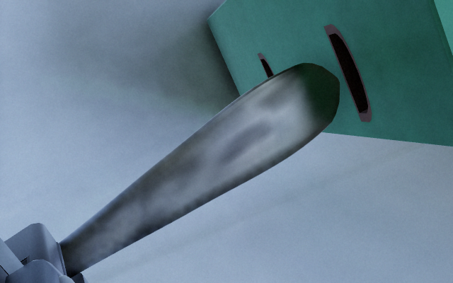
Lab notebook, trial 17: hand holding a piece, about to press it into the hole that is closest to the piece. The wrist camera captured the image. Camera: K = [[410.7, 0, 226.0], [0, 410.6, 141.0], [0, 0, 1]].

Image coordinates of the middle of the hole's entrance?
(351, 73)
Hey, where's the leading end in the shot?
(336, 80)
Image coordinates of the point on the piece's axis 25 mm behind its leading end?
(269, 124)
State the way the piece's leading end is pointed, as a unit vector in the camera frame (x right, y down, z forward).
[0.80, -0.52, 0.30]
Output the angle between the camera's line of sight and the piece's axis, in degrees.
55.2°
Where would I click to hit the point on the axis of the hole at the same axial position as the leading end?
(336, 81)
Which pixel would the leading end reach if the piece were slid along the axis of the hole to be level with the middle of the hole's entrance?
(351, 72)
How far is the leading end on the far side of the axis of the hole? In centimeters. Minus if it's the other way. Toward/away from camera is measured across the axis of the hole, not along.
-0.04
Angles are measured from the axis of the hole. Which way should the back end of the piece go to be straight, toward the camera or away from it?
Away from the camera, by 6.7°.
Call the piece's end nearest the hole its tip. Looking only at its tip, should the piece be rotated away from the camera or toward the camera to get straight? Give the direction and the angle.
Toward the camera, 6.7°
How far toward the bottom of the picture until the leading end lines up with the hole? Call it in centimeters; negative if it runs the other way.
0.03
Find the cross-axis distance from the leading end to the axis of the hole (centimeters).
0.05 cm
